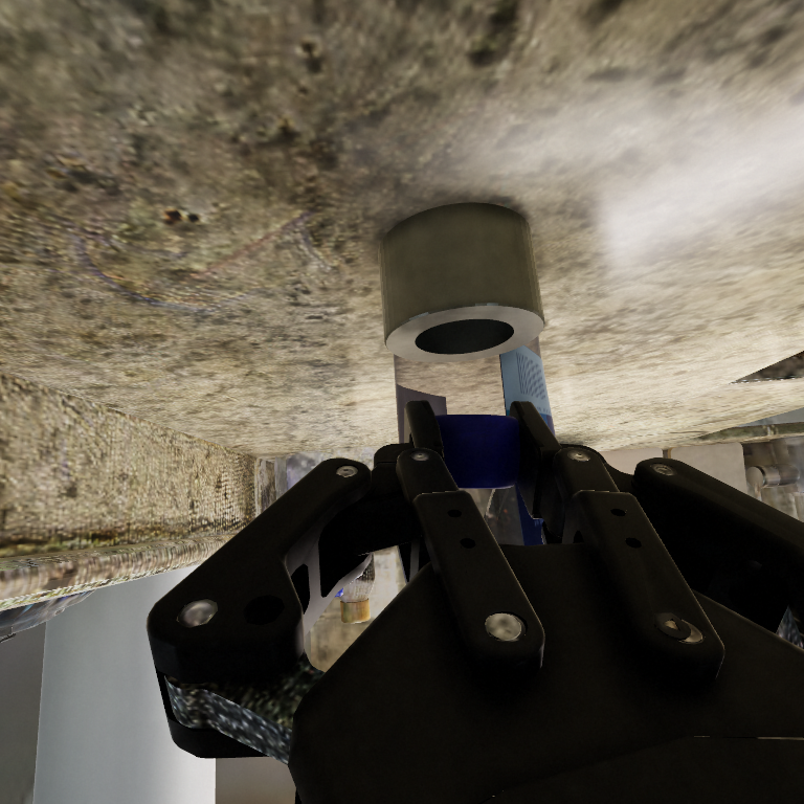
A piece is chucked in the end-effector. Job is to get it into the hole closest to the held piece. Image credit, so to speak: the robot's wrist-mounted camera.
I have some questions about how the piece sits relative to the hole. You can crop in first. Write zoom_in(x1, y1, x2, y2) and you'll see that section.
zoom_in(340, 250, 620, 530)
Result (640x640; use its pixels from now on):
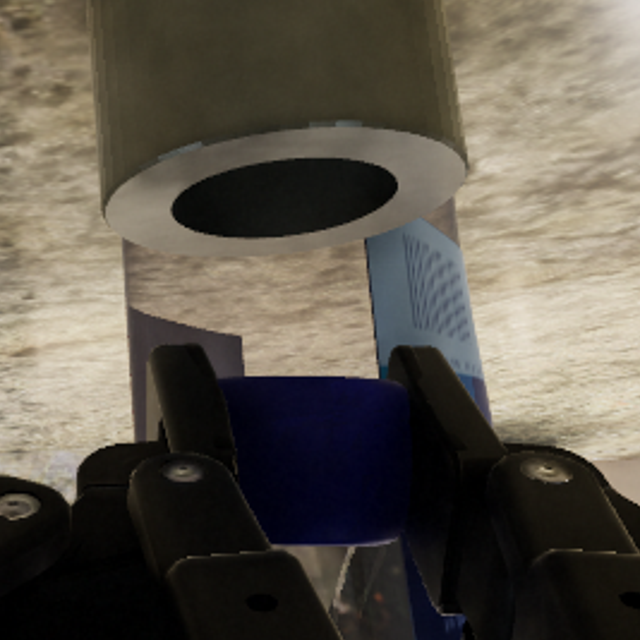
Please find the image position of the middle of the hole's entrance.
(282, 202)
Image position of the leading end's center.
(300, 381)
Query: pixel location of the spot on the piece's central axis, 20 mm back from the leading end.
(298, 521)
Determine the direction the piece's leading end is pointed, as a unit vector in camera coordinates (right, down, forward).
[0.03, -0.99, 0.10]
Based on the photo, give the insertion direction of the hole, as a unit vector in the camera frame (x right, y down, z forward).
[-0.08, -0.97, 0.22]
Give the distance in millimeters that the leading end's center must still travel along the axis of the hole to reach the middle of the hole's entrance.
24.8 mm
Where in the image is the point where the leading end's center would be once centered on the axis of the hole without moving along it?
(301, 371)
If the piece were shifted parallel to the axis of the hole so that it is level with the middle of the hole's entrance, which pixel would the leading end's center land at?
(282, 218)
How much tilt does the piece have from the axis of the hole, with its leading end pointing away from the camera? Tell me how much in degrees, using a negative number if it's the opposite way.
-6.2
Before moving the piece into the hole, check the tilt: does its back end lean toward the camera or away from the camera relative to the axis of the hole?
away
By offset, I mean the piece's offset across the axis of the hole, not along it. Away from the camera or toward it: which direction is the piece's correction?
Toward the camera.
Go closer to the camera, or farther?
Closer.
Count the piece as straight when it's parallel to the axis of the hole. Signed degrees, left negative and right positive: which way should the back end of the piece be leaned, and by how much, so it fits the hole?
+7.3°
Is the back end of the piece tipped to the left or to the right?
left
